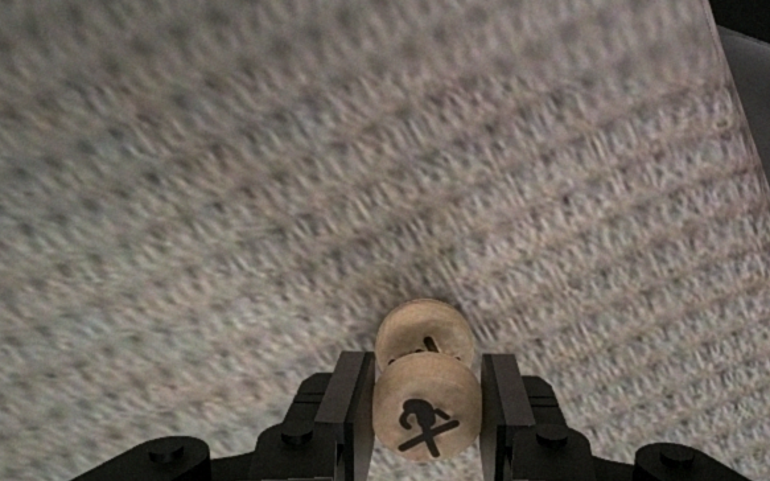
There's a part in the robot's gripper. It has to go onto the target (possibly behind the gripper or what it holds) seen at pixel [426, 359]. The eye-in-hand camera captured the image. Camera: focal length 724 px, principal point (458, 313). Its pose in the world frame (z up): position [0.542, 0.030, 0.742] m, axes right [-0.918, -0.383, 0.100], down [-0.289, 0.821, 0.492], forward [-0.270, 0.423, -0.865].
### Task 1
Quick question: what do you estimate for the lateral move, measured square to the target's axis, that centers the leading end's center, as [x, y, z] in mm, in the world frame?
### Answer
[-2.0, 2.9, 0.0]
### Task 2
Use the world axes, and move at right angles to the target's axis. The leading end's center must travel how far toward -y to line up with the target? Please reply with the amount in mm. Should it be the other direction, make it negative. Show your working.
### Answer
Move to the right ≈ 0.4 mm, along [-0.89, -0.45, 0.00]
Move further from the camera ≈ 3.5 mm, along [-0.45, 0.89, 0.00]
y: 0.4 × -0.45 + 3.5 × 0.89 = 2.9 mm
=> -2.9
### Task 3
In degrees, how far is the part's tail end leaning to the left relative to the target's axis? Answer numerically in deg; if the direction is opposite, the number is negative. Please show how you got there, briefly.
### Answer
Leading end at (428, 392)
10 mm back along its center line: (427, 421)
If it were straight, that would be at (431, 419)
The difference has a component of 4.1 px to the left
At about 4.7 px/mm, that's 4.1 / 4.7 = 0.9 mm
Its tail end leans asin(0.9 / 10) = 5° that way, so its leading end points to the right
=> 5
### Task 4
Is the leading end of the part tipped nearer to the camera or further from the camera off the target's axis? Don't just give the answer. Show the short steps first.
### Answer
Leading end at (428, 392)
10 mm back along its center line: (427, 421)
If it were straight, that would be at (431, 419)
The difference has a component of 1.8 px further from the camera
At about 3.73 px/mm, that's 1.8 / 3.73 = 0.5 mm
Its tail end leans asin(0.5 / 10) = 3° that way, so its leading end points nearer to the camera
=> nearer
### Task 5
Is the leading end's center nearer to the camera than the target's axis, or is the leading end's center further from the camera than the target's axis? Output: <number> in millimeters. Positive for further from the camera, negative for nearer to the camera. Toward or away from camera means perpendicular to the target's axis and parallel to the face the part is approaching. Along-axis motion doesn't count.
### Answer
-3.5
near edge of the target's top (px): (421, 318)
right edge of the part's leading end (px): (481, 388)
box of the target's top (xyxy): [378, 318, 472, 397]
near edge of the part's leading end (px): (422, 348)
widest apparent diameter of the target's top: 95 px
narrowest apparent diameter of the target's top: 79 px
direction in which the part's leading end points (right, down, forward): [-0.02, -0.54, 0.84]
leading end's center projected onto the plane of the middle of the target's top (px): (423, 347)
